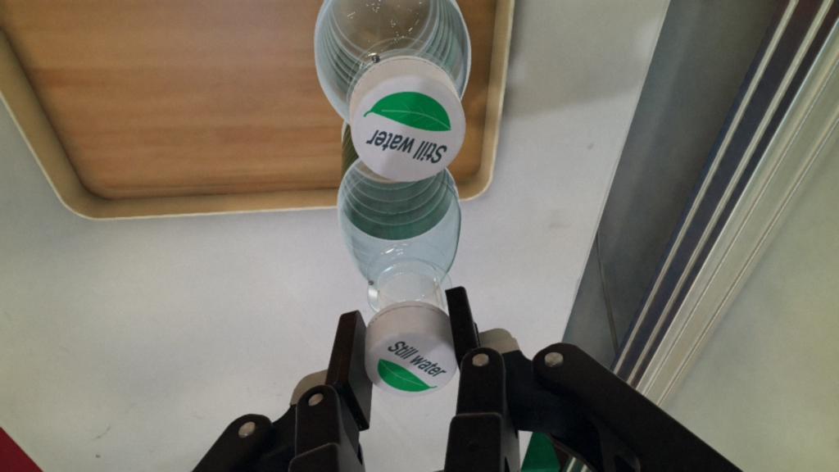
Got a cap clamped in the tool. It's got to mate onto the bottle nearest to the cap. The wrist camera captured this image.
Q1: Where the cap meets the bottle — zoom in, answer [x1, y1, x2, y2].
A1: [350, 270, 500, 420]
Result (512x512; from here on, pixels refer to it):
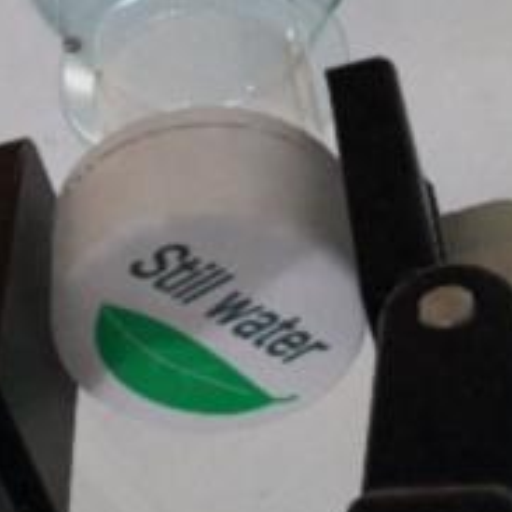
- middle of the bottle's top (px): (217, 179)
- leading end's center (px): (207, 223)
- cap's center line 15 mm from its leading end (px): (211, 328)
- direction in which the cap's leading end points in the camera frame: [-0.04, -0.51, 0.86]
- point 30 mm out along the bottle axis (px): (248, 412)
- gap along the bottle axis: 6.5 mm
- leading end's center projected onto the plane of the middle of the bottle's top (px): (201, 178)
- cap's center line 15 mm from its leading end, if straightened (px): (220, 339)

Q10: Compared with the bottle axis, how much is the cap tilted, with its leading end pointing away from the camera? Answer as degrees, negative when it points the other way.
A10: +7

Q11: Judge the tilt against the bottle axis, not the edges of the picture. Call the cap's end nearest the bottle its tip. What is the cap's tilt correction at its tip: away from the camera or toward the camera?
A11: The tip needs 7° toward the camera.

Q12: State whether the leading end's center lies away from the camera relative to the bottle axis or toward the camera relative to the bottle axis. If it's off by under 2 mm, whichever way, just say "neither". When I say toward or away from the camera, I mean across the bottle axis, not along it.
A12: neither

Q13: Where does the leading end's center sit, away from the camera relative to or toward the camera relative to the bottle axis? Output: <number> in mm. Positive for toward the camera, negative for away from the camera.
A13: +0.5

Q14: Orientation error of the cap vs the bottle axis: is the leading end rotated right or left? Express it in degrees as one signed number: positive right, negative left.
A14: +3

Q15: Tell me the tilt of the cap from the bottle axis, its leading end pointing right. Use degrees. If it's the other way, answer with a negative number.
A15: +3

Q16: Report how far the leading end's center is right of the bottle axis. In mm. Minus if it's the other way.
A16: -1.8
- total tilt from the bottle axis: 8°
